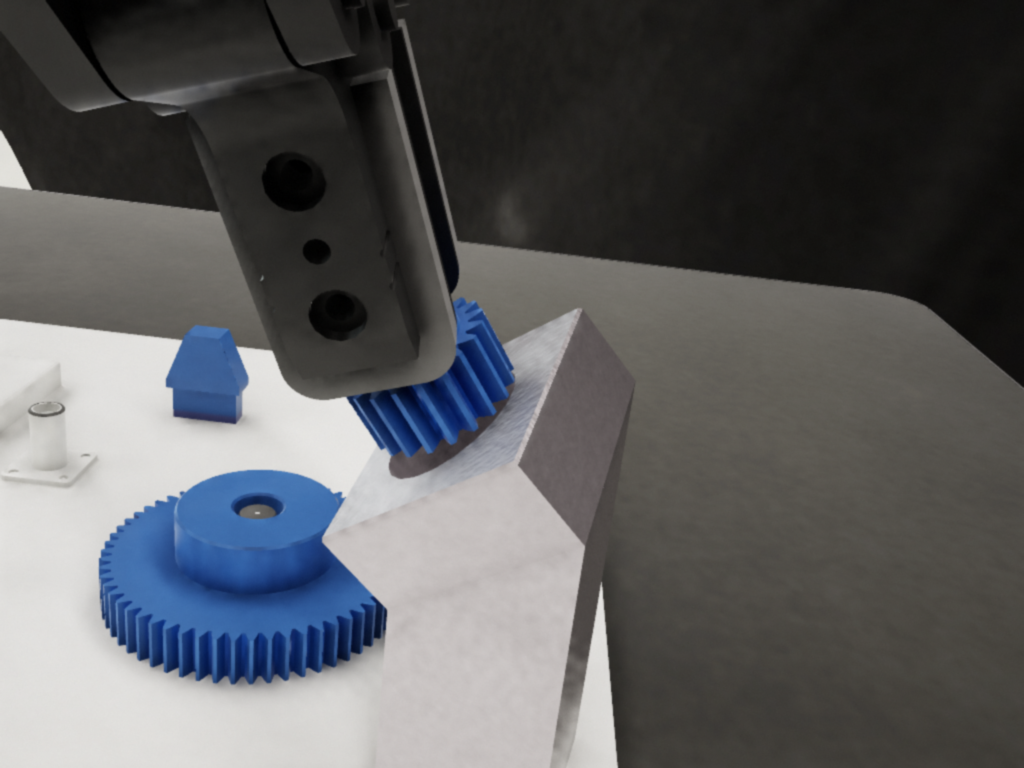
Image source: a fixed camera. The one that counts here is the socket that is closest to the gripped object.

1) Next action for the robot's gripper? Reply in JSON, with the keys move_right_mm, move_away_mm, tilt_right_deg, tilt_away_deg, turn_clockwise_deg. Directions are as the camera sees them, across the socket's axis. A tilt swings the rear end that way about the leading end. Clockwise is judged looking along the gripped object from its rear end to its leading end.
{"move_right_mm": -1.0, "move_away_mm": 3.5, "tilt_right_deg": -7, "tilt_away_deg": 10, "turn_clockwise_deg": 0}
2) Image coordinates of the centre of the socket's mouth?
(451, 421)
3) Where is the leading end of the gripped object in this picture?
(444, 403)
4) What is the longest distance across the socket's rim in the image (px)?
158
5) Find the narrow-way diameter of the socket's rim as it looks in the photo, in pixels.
54
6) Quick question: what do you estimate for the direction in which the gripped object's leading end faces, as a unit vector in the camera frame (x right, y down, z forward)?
[0.42, 0.76, 0.49]
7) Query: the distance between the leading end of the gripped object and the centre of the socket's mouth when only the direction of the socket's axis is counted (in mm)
4.1
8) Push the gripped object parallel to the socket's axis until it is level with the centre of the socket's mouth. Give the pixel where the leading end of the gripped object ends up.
(461, 423)
